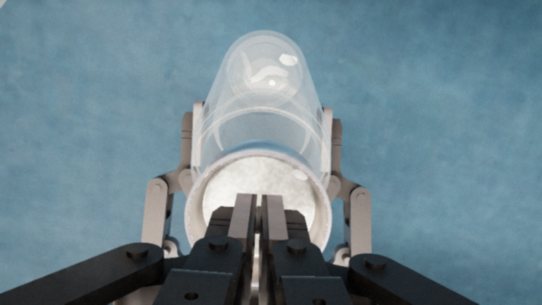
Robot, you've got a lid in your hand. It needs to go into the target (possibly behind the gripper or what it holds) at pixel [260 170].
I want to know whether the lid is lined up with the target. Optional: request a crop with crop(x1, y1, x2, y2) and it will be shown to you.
crop(160, 80, 380, 300)
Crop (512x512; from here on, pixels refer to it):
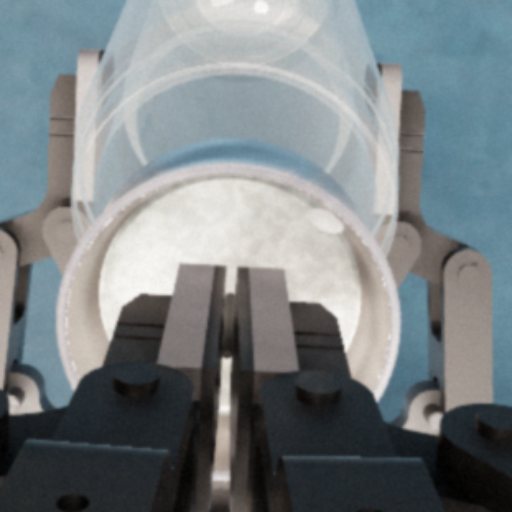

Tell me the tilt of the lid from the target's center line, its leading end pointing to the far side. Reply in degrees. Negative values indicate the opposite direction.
8.0

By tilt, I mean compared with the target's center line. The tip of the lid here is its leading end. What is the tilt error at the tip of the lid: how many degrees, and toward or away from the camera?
8.0° away from the camera

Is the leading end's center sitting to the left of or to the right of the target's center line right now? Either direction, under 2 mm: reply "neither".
neither

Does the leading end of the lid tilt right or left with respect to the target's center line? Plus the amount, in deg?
right, 0.3°

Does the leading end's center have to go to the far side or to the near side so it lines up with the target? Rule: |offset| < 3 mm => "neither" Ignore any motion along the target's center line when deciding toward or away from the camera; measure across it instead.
neither

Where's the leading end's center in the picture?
(231, 275)

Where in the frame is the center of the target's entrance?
(234, 210)

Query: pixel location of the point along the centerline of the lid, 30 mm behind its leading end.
(227, 354)

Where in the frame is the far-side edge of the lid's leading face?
(226, 404)

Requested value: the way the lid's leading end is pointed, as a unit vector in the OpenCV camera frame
[0.00, -0.27, 0.96]

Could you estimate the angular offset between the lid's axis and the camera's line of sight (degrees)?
21.4°

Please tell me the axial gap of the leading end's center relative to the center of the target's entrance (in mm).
25 mm

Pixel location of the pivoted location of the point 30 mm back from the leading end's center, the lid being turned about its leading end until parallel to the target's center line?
(227, 380)

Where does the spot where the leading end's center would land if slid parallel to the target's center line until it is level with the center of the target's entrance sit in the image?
(234, 209)
